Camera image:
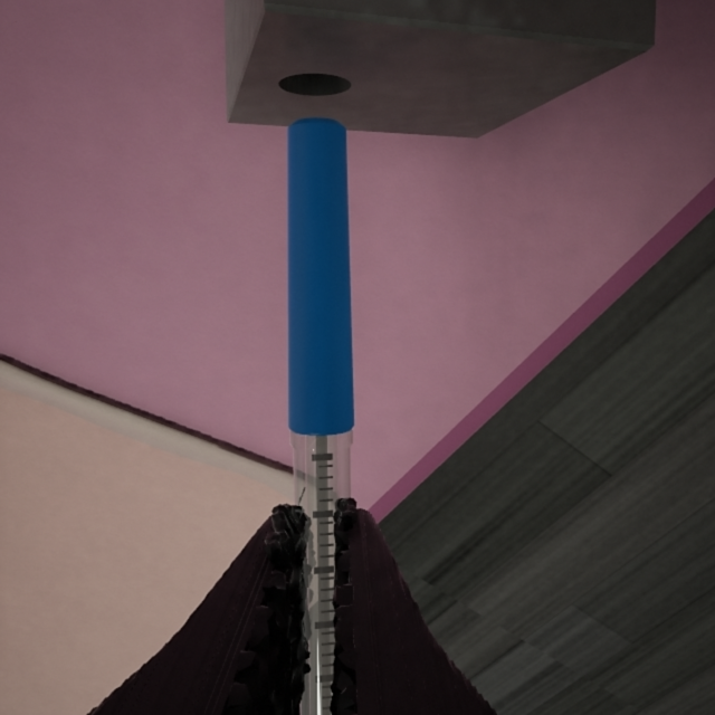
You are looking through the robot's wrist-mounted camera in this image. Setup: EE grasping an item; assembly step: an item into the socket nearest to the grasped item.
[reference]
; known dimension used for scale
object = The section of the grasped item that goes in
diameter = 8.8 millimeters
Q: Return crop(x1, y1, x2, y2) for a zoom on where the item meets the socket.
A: crop(140, 0, 560, 420)
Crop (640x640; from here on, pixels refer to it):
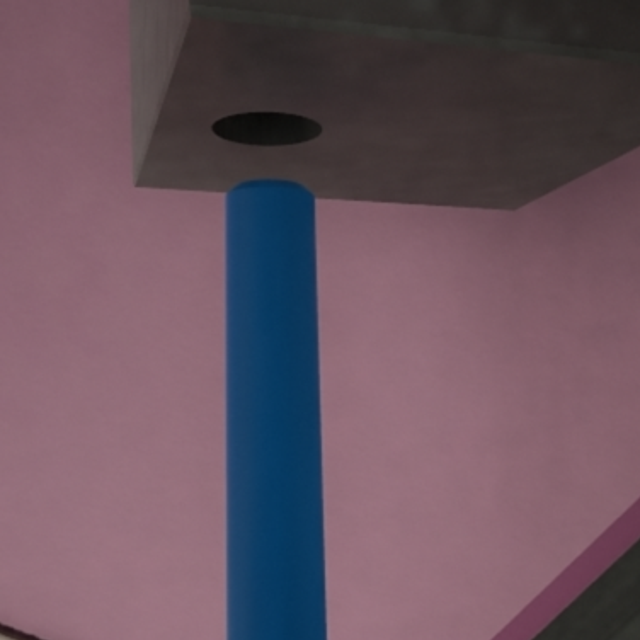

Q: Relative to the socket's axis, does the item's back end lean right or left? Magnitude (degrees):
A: 0°

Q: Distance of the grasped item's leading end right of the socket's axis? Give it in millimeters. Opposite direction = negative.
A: 0

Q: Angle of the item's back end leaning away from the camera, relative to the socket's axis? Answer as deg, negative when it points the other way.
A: +1

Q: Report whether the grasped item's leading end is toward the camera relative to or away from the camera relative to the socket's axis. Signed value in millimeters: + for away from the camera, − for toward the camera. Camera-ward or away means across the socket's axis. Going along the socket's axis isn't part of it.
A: -2

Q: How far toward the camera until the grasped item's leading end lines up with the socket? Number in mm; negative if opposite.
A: -2
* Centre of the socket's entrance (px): [267, 129]
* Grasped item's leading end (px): [269, 187]
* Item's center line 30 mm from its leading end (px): [274, 532]
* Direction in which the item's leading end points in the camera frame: [-0.01, -0.99, -0.11]
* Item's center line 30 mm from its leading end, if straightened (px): [273, 533]
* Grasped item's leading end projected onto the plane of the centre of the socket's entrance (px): [269, 124]
